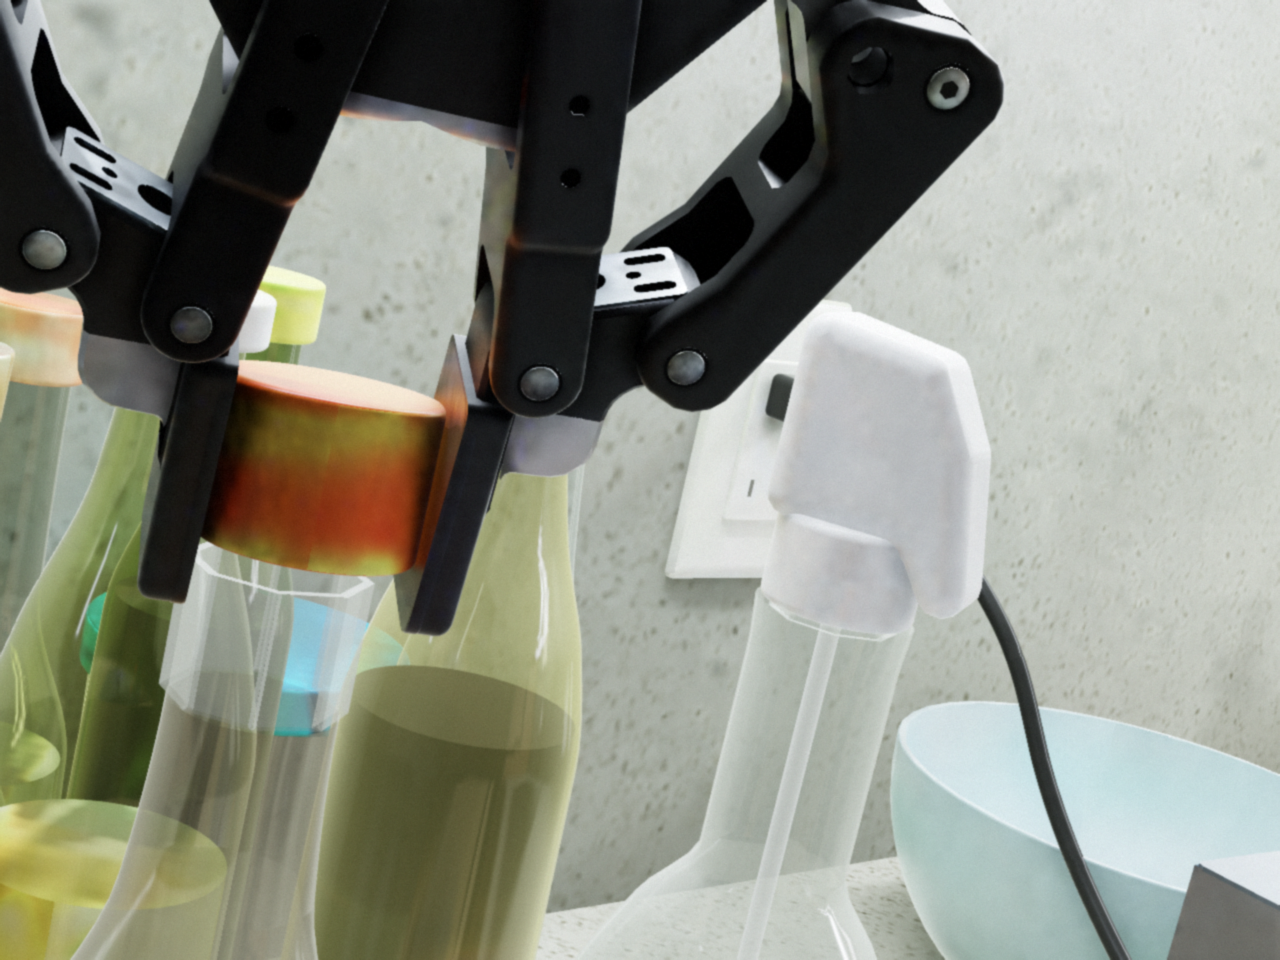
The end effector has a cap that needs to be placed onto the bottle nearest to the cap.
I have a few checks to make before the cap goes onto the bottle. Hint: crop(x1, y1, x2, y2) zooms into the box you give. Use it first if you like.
crop(50, 330, 500, 780)
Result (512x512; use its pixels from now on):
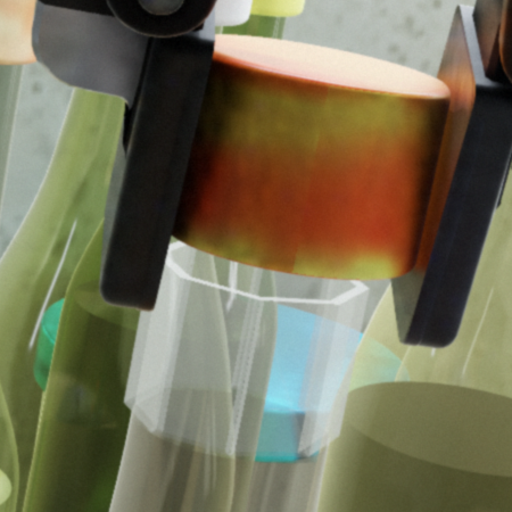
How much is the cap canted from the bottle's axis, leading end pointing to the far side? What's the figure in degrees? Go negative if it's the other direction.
-2
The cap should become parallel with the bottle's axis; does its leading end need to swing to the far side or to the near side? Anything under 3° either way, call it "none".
none
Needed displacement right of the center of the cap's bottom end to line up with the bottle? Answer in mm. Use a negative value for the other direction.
-3
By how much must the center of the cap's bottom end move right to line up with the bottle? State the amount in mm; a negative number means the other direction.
-3
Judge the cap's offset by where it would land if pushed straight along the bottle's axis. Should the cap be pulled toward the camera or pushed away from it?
pulled
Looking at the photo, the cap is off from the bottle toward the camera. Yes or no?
No
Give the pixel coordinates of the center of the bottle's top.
[261, 270]
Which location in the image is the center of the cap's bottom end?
[288, 246]
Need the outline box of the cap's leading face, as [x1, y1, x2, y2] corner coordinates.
[159, 212, 414, 282]
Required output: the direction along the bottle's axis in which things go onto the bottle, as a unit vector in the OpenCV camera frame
[-0.22, 0.96, 0.18]
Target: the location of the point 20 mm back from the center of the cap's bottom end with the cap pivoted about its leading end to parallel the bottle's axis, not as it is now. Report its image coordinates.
[320, 85]
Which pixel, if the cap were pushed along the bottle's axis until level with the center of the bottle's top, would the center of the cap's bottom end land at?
[284, 267]
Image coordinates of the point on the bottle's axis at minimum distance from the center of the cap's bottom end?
[265, 249]
